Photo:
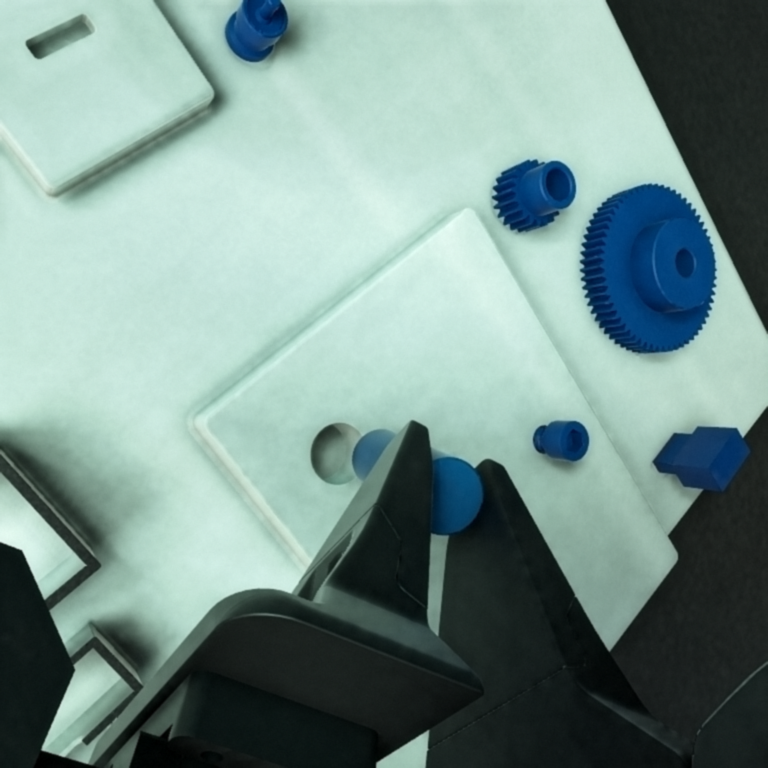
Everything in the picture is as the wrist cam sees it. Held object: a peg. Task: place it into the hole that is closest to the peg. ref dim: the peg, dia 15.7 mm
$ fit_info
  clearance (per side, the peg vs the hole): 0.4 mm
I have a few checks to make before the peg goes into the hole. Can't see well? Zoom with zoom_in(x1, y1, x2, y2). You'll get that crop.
zoom_in(240, 290, 550, 600)
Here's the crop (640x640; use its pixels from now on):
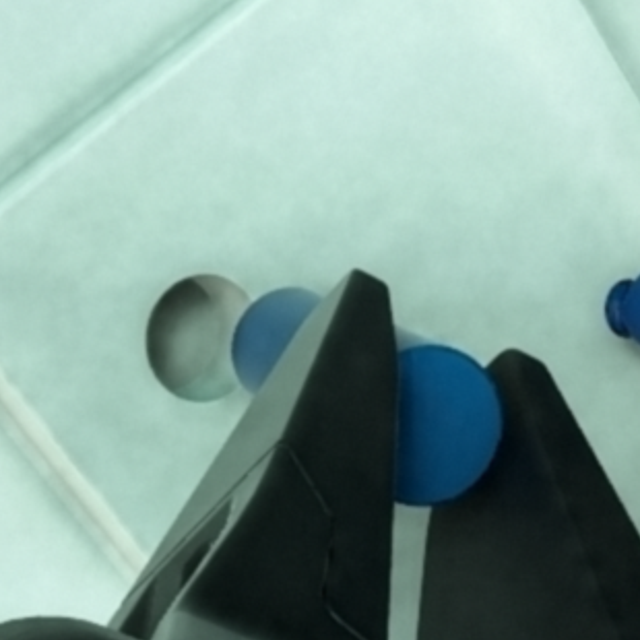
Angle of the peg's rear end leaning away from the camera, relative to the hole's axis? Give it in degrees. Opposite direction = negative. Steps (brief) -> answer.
If it were straight, the peg would be seen about 29° from end-on
It's seen about 18° from end-on
Its rear end leans 29 - 18 = 11° closer to the camera, so its leading end points farther from the camera
Final answer: -11
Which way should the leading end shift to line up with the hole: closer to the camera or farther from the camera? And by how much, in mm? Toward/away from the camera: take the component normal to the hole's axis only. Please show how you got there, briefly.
Leading end at (290, 347), hole at (205, 338)
Gap along the axis ≈ 11.7 mm
Pushed straight in, it lands at (249, 341)
Its miss has a component of 43.6 px farther from the camera
Scale that way ≈ 6.7 px/mm
Offset = 43.6 / 6.7 = 6.5 mm
Final answer: Closer, 6.5 mm
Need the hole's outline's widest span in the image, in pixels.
127 px
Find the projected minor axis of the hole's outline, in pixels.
113 px
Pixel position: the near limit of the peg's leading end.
(231, 337)
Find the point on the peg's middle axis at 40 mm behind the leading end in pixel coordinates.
(397, 408)
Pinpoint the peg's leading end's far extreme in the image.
(347, 358)
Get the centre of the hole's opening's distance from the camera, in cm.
19.5 cm
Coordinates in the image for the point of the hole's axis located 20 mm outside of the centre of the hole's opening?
(275, 349)
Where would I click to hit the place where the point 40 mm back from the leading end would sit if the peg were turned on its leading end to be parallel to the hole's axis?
(472, 375)
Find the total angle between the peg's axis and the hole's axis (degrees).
13°
